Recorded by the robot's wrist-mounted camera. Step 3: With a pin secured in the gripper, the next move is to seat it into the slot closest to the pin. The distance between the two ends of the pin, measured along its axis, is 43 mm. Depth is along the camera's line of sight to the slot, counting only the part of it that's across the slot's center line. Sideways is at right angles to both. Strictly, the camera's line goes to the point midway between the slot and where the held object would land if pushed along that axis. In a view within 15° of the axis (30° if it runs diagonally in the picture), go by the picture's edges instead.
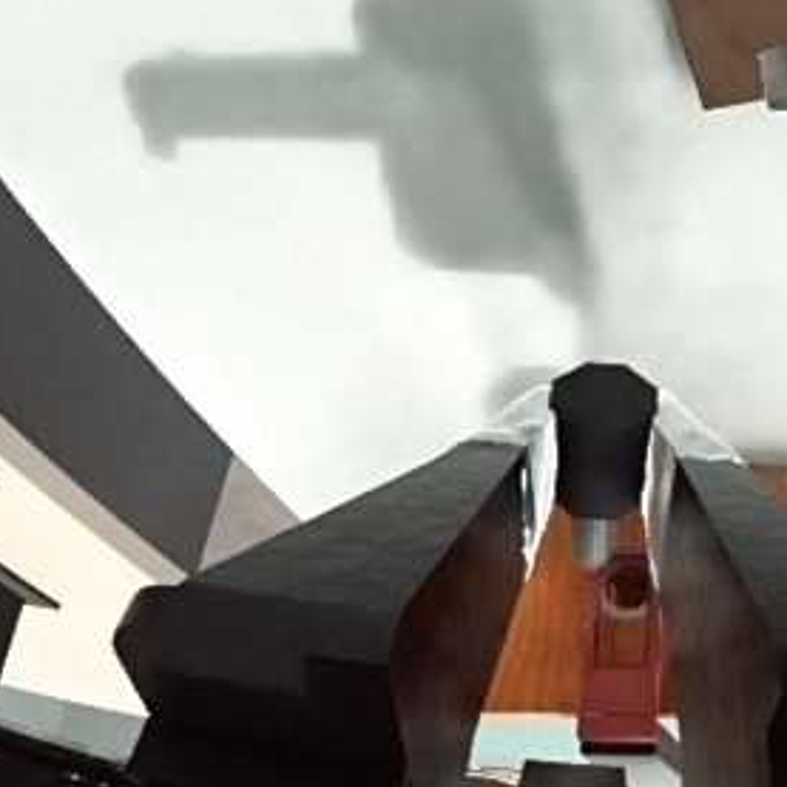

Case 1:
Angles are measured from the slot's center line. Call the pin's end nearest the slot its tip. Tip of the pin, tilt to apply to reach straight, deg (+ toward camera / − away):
-3.3°
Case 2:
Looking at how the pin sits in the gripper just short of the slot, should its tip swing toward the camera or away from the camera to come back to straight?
Its tip should swing 3.3° away from the camera.
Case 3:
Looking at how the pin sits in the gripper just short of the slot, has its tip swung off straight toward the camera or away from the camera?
Its tip has swung 3.3° toward the camera.
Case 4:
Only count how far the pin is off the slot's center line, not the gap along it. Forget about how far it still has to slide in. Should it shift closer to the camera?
Yes
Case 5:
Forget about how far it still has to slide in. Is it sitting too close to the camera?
No
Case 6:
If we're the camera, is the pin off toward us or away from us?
away from us
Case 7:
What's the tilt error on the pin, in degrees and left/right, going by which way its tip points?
19.5° left
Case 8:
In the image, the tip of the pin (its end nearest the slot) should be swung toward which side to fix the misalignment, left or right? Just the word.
right
